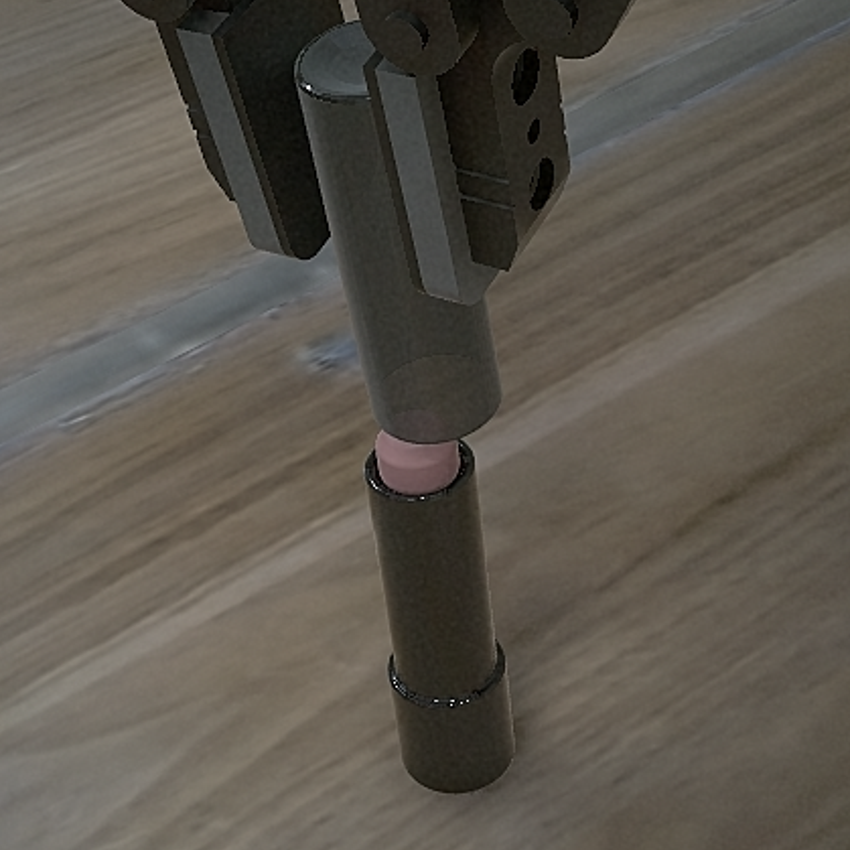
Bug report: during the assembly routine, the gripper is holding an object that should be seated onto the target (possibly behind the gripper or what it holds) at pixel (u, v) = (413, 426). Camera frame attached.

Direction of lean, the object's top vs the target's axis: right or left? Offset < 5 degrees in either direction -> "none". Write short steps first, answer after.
Lower end at (436, 398)
50 mm back along its center line: (376, 100)
If it were straight, that would be at (397, 79)
The difference has a component of 23.1 px left
At about 8.18 px/mm, that's 23.1 / 8.18 = 2.8 mm
Its top leans asin(2.8 / 50) = 3° that way, so its lower end points right
=> none

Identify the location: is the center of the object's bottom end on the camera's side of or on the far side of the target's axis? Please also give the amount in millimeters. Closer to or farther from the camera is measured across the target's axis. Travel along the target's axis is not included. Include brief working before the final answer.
Lower end at (436, 398), target at (413, 426)
Gap along the axis ≈ 2.7 mm
Pushed straight on, it lands at (438, 413)
Its miss has a component of 9.2 px away from the camera
Scale that way ≈ 4.41 px/mm
Offset = 9.2 / 4.41 = 2.1 mm
=> far side, 2.1 mm

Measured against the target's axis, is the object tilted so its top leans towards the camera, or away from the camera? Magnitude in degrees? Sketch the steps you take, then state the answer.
If it were straight, the object would be seen about 52° from end-on
It's seen about 48° from end-on
Its top leans 52 - 48 = 4° towards the camera, so its lower end points away from the camera
=> towards, 4 degrees
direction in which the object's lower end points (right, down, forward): [0.17, 0.70, 0.69]
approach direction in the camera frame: [0.12, 0.77, 0.63]
